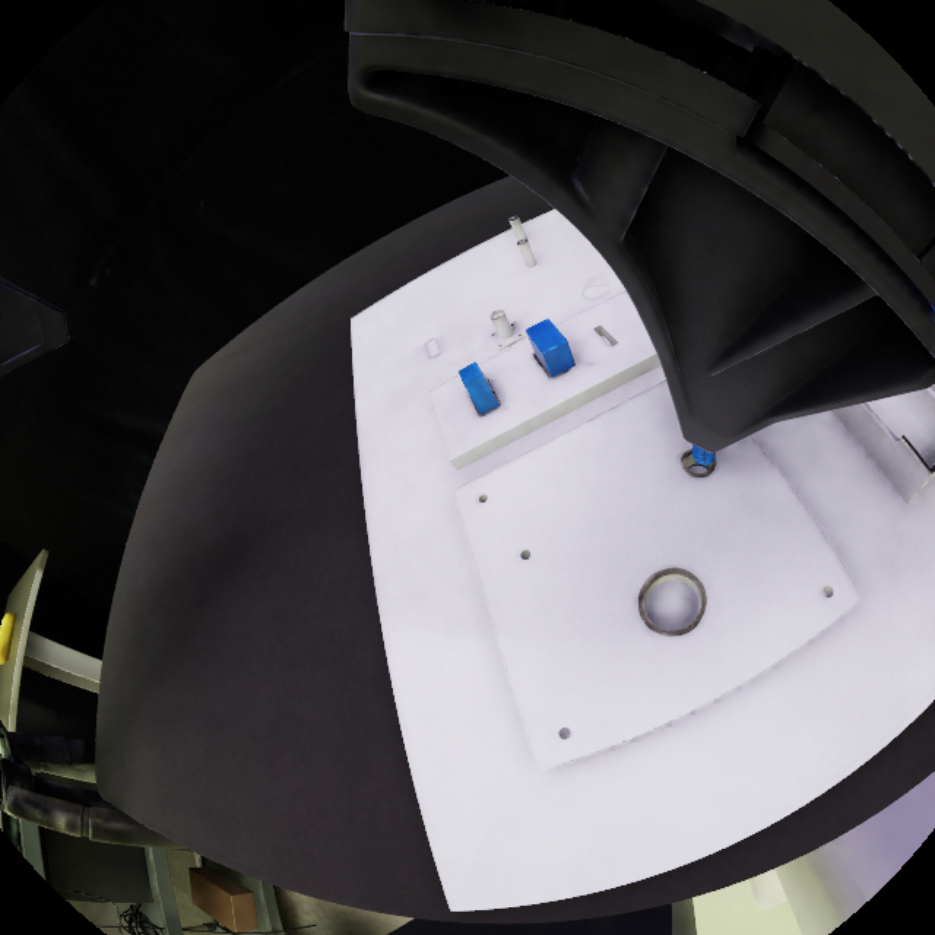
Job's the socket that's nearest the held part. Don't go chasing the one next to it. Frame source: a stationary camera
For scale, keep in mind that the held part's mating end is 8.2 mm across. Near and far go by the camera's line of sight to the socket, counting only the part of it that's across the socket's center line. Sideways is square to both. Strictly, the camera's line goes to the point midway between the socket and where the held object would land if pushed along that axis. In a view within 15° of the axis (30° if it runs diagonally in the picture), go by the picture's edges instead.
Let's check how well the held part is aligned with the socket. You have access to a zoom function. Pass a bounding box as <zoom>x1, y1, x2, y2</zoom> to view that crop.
<zoom>620, 380, 770, 530</zoom>
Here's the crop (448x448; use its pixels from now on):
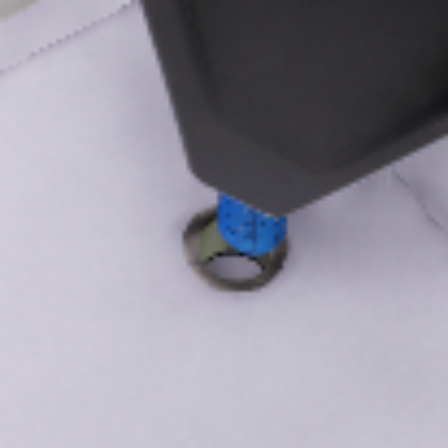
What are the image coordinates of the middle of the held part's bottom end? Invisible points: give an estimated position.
x=251, y=225
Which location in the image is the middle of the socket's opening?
x=235, y=245
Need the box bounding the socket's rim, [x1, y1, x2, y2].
[197, 212, 273, 280]
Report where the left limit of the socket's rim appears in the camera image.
x=197, y=241
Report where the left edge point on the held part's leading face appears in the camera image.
x=217, y=222
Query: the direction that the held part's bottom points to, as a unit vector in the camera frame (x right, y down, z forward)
[0.43, 0.52, 0.74]
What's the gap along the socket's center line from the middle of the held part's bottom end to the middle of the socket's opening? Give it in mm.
3.6 mm
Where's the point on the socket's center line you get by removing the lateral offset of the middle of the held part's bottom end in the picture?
x=237, y=229
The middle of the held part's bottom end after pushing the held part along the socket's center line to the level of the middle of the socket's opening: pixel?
x=249, y=242
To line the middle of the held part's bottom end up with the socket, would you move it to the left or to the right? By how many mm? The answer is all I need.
1.7 mm left
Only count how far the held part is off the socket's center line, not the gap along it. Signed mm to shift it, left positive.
1.7 mm
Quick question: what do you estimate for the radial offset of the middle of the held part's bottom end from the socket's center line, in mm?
1.8
